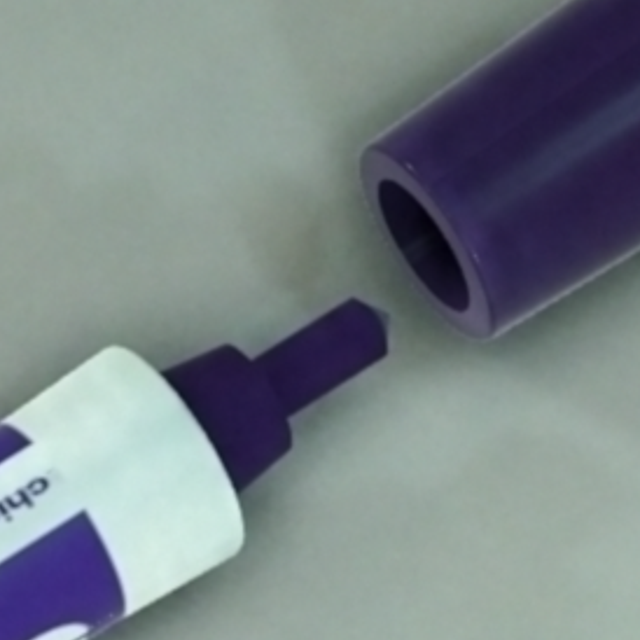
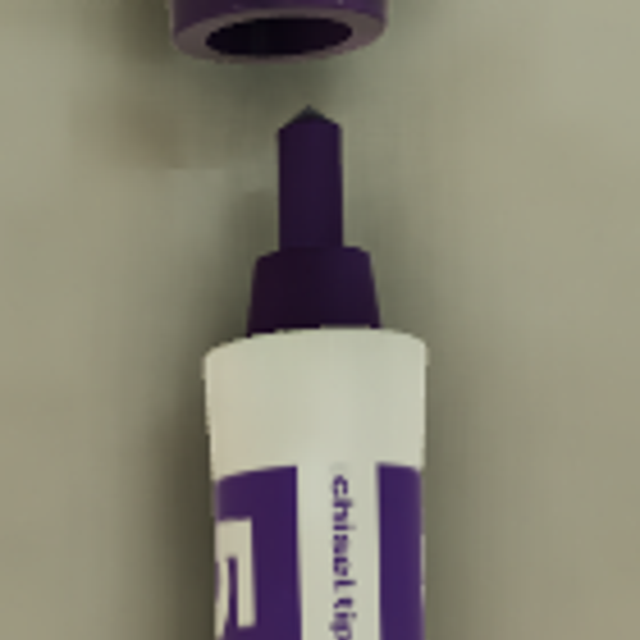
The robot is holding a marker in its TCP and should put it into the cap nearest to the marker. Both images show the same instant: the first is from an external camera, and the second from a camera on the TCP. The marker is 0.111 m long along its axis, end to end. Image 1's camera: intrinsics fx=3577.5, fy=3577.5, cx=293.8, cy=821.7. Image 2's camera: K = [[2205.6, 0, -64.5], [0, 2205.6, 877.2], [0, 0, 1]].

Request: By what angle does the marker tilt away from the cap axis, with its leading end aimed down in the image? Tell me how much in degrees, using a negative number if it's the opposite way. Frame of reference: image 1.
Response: +1

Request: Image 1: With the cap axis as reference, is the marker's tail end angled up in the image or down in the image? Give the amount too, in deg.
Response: Up, 1°

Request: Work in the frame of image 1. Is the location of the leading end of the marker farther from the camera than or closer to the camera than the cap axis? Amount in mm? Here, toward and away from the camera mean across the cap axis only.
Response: 0 mm

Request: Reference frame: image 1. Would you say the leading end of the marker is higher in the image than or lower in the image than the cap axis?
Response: Lower

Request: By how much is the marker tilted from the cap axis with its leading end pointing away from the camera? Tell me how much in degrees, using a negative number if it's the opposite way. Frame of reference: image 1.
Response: +4

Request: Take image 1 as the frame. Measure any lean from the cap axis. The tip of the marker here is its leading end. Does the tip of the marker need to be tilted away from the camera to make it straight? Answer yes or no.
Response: no
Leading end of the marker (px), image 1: x=389, y=313
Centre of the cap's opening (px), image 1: x=423, y=245
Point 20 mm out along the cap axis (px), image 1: x=198, y=394
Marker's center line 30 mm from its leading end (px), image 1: x=48, y=528
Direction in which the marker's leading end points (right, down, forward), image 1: [0.80, -0.54, 0.25]
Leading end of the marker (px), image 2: x=308, y=105
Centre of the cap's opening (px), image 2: x=278, y=37
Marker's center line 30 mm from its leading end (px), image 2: x=317, y=491
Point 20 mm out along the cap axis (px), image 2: x=279, y=301
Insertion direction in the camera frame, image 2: [-0.02, -1.00, -0.10]
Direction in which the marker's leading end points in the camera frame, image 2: [-0.03, -1.00, -0.02]
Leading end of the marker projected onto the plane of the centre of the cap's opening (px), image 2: x=307, y=40
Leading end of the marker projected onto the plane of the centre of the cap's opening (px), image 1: x=443, y=277
